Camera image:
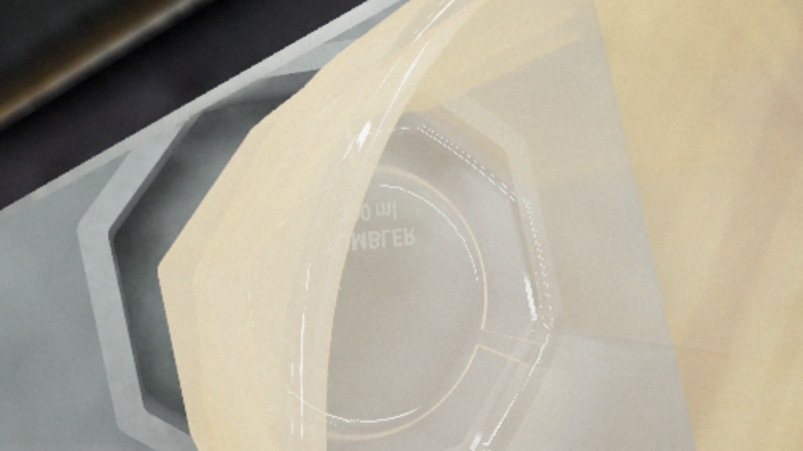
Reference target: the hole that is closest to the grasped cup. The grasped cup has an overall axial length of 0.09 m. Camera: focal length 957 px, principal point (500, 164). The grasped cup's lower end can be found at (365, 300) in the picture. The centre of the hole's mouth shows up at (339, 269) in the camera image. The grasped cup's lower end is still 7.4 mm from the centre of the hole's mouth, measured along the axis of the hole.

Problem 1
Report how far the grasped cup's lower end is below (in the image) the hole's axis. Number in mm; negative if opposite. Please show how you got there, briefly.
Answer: Leading end at (365, 300), hole at (339, 269)
Gap along the axis ≈ 7.4 mm
Pushed straight in, it lands at (356, 299)
Its miss has a component of 29.4 px toward the bottom of the picture
Scale that way ≈ 5.87 px/mm
Offset = 29.4 / 5.87 = 5.0 mm
So: 5.0
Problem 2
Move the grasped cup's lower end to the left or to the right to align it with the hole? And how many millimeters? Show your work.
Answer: Leading end at (365, 300), hole at (339, 269)
Gap along the axis ≈ 7.4 mm
Pushed straight in, it lands at (356, 299)
Its miss has a component of 17.4 px to the right
Scale that way ≈ 5.78 px/mm
Offset = 17.4 / 5.78 = 3.0 mm
So: 3.0 mm left
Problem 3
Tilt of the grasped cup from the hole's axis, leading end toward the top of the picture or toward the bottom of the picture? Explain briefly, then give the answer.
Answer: Leading end at (365, 300)
50 mm back along its center line: (524, 326)
If it were straight, that would be at (458, 310)
The difference has a component of 16.9 px toward the bottom of the picture
At about 8.59 px/mm, that's 16.9 / 8.59 = 2.0 mm
Its tail end leans asin(2.0 / 50) = 2° that way, so its leading end points toward the top of the picture
So: up
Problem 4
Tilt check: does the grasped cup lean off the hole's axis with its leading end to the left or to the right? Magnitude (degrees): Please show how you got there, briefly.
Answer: Leading end at (365, 300)
50 mm back along its center line: (524, 326)
If it were straight, that would be at (458, 310)
The difference has a component of 68.4 px to the right
At about 7.99 px/mm, that's 68.4 / 7.99 = 8.6 mm
Its tail end leans asin(8.6 / 50) = 10° that way, so its leading end points to the left
So: 10° left
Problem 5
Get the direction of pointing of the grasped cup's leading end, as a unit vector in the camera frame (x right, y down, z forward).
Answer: [-0.50, 0.06, 0.86]
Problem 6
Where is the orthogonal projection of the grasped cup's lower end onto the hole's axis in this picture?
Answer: (348, 269)
